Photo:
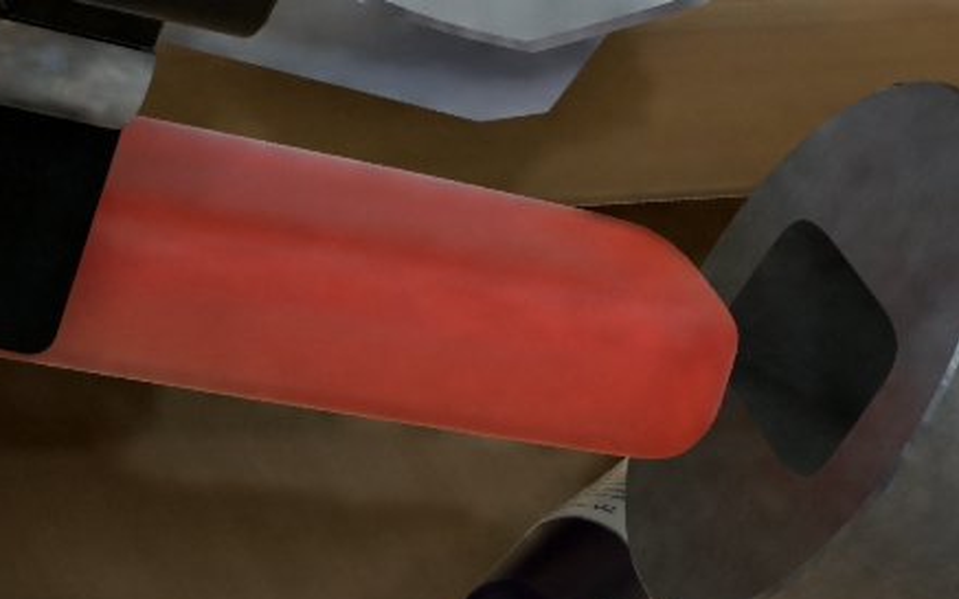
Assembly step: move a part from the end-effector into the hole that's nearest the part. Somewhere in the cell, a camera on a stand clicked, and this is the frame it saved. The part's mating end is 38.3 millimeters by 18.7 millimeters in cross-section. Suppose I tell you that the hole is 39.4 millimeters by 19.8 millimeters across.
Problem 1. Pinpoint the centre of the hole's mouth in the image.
(804, 344)
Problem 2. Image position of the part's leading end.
(712, 351)
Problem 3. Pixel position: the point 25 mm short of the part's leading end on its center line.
(495, 310)
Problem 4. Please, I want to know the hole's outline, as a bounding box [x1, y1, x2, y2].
[703, 198, 910, 497]
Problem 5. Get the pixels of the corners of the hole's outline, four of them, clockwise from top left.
(804, 198), (910, 345), (803, 497), (703, 344)
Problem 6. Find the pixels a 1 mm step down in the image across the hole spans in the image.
9.3
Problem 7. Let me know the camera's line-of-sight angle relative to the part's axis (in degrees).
69.0
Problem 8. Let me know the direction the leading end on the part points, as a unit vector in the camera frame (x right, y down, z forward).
[0.91, 0.16, 0.37]
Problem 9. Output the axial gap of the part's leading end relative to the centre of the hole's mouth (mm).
8
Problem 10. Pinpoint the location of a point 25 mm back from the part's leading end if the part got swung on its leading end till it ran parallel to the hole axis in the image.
(526, 248)
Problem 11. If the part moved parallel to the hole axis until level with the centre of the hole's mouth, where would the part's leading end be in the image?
(769, 382)
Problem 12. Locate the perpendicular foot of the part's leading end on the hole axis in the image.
(747, 313)
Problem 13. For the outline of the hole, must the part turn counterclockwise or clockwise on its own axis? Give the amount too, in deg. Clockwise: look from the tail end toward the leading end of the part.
2.4° clockwise
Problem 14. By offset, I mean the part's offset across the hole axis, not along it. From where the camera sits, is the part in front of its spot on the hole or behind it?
behind
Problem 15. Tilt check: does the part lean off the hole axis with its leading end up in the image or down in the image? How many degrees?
17.0° up
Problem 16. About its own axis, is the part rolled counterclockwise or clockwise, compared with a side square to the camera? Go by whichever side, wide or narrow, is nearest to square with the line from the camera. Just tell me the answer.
Clockwise
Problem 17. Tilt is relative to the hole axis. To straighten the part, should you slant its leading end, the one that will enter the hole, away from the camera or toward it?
away
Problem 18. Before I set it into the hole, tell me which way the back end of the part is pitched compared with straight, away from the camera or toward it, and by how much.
Away from the camera by 4.3°
